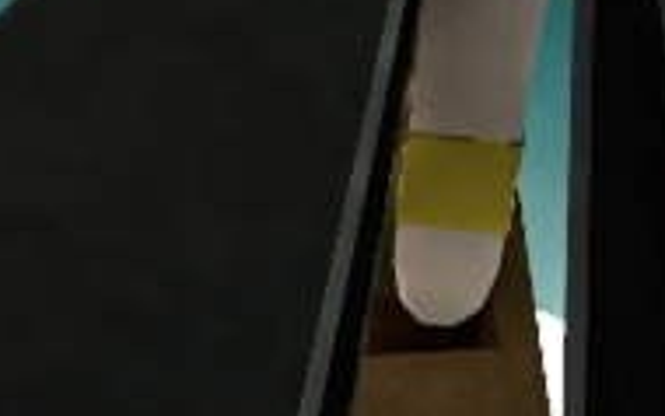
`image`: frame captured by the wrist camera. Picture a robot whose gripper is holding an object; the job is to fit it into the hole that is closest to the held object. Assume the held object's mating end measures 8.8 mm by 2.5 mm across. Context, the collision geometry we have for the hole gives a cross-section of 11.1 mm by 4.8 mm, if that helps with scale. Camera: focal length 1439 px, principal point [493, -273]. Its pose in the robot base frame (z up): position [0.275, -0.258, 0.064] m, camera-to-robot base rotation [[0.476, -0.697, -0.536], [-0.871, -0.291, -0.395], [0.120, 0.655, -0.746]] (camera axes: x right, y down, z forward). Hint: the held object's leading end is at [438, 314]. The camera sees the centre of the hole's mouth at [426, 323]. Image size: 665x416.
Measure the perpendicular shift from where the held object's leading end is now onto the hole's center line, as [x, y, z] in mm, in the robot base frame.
[-0.3, 0.8, -0.1]
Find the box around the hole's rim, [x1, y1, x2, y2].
[356, 291, 498, 356]
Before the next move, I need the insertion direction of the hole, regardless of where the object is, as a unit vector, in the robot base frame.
[-0.93, -0.37, 0.00]
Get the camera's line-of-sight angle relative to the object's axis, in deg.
43
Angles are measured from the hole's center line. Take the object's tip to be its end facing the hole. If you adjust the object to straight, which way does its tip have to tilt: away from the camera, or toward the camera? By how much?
Away from the camera, 15 degrees
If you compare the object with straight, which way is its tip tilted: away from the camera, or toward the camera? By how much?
Toward the camera, 15 degrees
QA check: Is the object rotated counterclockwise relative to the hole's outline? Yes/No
No
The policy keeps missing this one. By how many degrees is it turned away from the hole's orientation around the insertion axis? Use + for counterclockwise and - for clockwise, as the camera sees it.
-9°
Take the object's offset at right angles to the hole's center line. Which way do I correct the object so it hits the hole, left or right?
left
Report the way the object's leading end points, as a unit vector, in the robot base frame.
[-0.91, -0.33, 0.27]
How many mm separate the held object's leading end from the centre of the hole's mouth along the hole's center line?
1.5 mm
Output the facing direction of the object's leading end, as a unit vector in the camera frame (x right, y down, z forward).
[-0.11, 0.90, 0.42]
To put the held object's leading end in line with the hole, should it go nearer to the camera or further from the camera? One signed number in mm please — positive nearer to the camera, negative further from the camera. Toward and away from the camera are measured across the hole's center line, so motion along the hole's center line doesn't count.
0.2
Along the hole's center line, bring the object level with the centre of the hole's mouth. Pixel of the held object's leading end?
[437, 323]
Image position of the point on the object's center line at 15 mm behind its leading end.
[458, 168]
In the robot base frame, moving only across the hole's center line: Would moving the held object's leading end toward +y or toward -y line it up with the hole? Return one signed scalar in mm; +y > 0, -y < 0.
0.8
